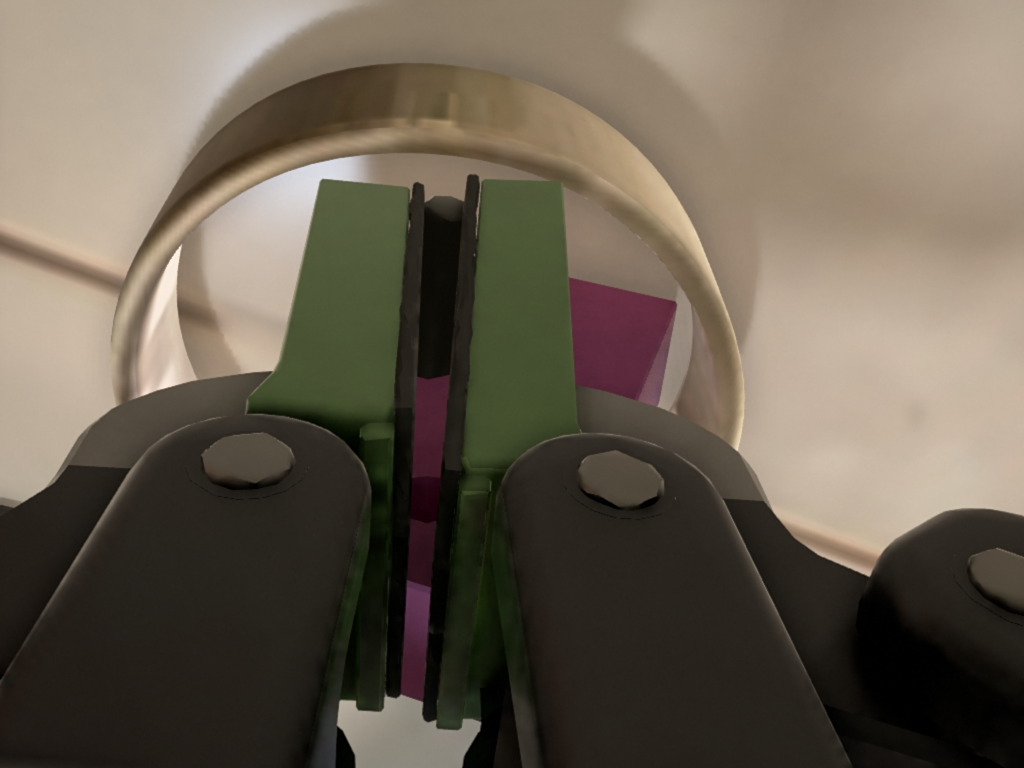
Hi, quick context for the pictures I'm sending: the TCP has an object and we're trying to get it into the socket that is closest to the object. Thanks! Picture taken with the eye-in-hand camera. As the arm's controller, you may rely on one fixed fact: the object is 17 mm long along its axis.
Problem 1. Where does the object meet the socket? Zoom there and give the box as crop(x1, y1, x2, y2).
crop(170, 110, 650, 590)
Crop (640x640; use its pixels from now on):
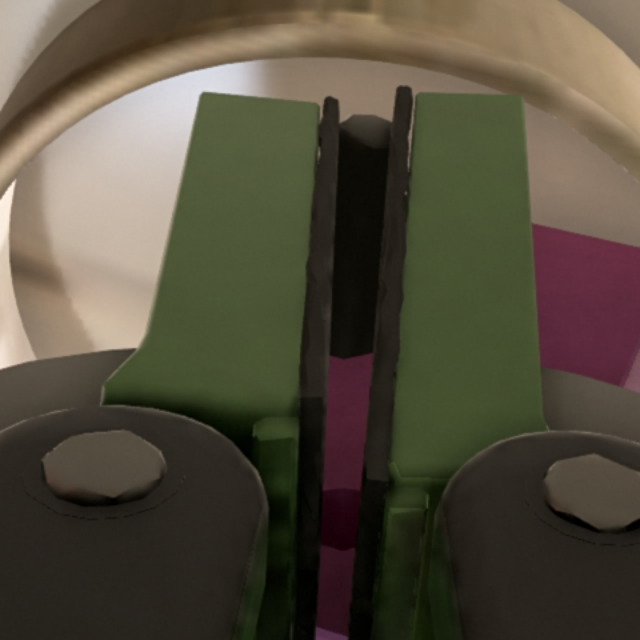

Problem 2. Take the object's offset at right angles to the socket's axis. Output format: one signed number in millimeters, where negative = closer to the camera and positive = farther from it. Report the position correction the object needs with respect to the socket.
-3.9

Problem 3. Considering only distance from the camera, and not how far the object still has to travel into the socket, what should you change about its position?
Move it closer to the camera

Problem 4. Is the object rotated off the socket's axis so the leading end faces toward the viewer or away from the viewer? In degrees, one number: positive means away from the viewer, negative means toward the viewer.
-0.1

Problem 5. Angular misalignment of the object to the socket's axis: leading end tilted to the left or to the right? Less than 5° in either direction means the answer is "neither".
Left

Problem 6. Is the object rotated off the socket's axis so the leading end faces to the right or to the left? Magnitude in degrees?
6.1° left

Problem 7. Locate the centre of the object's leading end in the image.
(343, 338)

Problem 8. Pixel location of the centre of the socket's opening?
(342, 515)

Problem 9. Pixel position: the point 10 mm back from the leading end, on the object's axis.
(360, 217)

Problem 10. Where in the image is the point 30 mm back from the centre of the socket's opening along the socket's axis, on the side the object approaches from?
(347, 158)

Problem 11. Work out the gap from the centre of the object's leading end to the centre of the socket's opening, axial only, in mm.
13.6

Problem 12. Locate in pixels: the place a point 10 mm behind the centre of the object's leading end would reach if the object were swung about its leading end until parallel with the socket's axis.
(344, 216)

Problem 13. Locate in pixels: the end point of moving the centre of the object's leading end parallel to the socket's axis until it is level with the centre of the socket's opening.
(341, 481)
